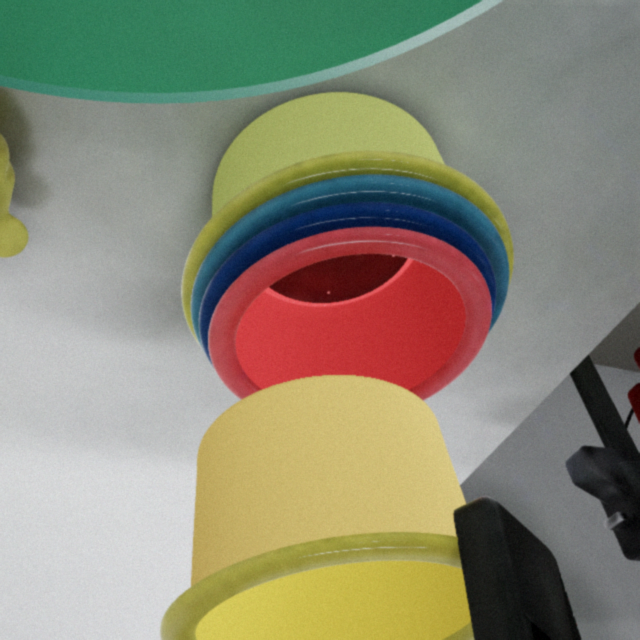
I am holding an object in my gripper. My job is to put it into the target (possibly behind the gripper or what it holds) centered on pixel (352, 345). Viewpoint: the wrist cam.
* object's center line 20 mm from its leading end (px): (330, 526)
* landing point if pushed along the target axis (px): (307, 364)
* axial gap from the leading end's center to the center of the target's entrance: 0.0231 m
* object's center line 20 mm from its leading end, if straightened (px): (330, 527)
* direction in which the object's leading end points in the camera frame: [-0.12, -0.71, 0.69]
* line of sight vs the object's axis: 57°
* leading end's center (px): (318, 443)
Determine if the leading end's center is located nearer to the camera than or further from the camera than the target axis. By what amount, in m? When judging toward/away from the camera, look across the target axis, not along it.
0.0040 m further
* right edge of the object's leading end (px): (432, 424)
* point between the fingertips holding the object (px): (348, 575)
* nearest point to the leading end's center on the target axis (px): (369, 425)
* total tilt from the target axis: 1°
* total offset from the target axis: 0.0124 m
